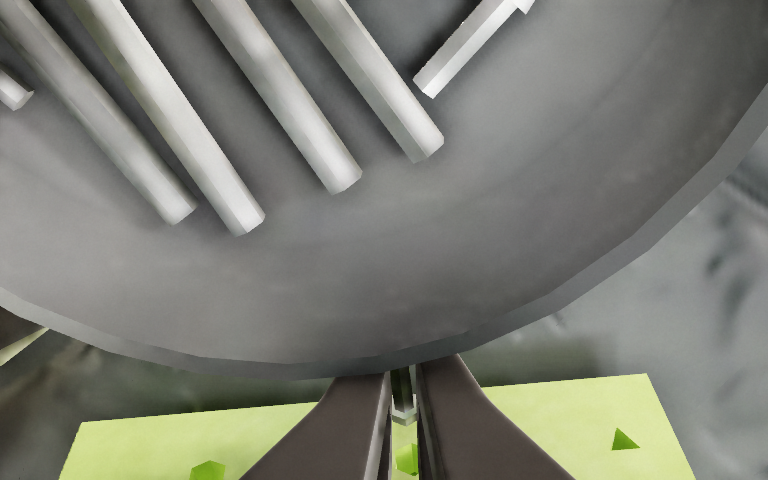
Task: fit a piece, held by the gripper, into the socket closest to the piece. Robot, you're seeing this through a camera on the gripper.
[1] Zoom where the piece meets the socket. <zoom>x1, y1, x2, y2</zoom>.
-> <zoom>310, 290, 500, 480</zoom>
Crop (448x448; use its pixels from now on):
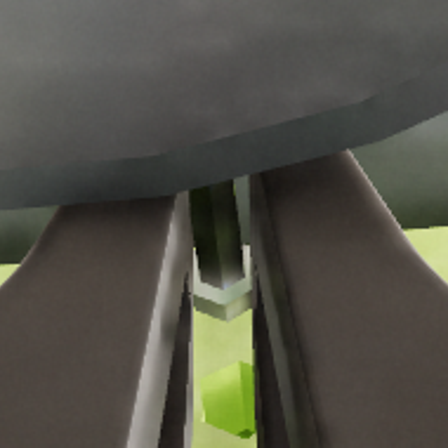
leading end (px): [225, 293]
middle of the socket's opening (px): [242, 399]
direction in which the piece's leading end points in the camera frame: [0.11, 0.79, 0.60]
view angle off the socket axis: 33.2°
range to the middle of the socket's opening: 12.8 cm
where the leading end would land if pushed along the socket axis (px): [233, 367]
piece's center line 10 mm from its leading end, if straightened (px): [216, 210]

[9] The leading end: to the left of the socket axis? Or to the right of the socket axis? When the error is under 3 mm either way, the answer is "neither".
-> neither

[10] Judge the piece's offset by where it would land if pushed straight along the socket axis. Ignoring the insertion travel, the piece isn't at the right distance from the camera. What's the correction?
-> Bring it closer to the camera.

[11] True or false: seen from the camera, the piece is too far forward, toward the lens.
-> False

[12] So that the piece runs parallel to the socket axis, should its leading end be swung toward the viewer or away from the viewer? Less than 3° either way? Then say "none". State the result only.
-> none

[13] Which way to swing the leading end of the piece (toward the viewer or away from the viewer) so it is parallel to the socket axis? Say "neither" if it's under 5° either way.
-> neither
